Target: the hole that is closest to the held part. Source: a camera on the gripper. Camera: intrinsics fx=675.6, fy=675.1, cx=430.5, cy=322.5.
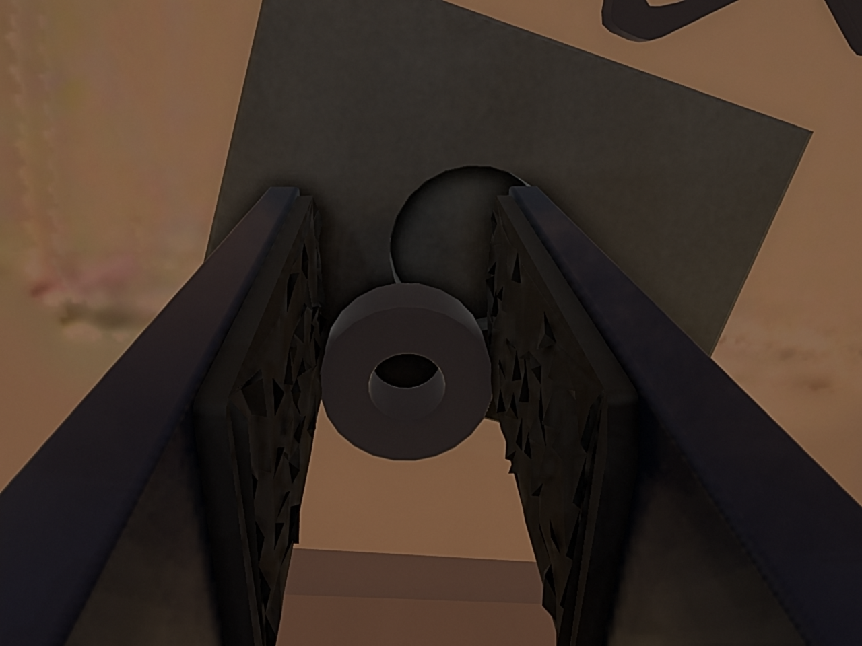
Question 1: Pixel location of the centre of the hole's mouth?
(473, 251)

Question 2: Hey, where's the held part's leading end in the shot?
(405, 356)

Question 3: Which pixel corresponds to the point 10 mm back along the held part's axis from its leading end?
(407, 389)

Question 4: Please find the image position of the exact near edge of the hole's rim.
(456, 167)

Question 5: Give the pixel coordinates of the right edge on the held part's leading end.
(483, 339)

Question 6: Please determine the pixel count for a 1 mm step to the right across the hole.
7.0

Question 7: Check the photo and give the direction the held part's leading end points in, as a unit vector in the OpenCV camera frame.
[-0.05, -0.39, 0.92]

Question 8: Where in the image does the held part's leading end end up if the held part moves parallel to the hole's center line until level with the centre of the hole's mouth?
(405, 347)

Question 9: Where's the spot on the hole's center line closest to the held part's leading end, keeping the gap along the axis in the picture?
(476, 256)

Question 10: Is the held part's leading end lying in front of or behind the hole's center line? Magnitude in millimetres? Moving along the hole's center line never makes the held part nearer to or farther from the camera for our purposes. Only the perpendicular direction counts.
Behind, 12 mm

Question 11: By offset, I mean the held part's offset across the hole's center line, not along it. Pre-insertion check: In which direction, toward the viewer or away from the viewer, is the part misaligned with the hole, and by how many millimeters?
Away from the viewer, 12 mm

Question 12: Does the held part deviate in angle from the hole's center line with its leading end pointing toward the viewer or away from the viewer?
Toward

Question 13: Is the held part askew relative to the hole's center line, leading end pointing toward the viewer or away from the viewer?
Toward
